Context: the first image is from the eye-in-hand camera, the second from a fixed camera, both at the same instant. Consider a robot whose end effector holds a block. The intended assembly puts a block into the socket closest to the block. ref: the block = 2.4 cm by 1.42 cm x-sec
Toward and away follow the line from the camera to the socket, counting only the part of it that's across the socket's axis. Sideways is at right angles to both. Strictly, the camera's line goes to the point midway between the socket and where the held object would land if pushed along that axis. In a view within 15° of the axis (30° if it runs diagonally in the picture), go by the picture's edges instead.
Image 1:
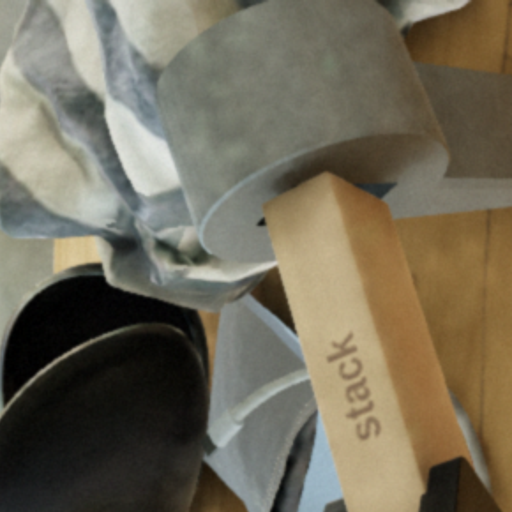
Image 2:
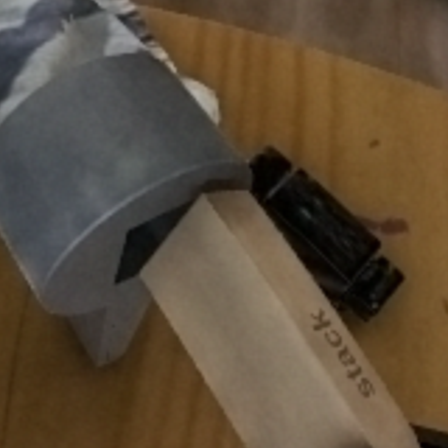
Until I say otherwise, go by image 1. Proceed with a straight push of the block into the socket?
No. Swing the block's rear end 3.6° right, pivoting on its leading end. Roll it 26.8° counterclockwise, as seen from its rear end. Move the block 9 mm to the far side. Then slide it straight in.
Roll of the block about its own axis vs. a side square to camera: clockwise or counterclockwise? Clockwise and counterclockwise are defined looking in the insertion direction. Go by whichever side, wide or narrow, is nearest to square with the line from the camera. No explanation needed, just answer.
Counterclockwise
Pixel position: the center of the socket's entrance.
(328, 204)
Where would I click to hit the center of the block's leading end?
(326, 202)
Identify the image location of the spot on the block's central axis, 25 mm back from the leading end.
(365, 329)
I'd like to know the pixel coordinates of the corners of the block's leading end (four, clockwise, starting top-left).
(259, 203), (326, 169), (388, 202), (326, 231)
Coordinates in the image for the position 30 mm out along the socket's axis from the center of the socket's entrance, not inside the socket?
(381, 346)
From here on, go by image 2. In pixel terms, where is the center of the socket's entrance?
(151, 245)
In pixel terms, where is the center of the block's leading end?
(192, 231)
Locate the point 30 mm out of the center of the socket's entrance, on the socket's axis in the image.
(232, 370)
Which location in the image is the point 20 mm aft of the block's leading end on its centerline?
(248, 313)
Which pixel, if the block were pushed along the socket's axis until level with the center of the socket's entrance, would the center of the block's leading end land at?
(183, 218)
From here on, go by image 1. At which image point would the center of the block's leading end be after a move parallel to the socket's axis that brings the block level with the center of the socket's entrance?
(321, 187)
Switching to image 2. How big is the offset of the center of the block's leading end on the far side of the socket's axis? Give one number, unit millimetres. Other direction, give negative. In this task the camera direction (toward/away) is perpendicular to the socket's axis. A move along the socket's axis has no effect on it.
-3
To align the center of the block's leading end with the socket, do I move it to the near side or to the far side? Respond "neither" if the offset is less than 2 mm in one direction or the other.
Far side
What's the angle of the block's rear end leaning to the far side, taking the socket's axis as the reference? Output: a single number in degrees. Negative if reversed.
-3.7
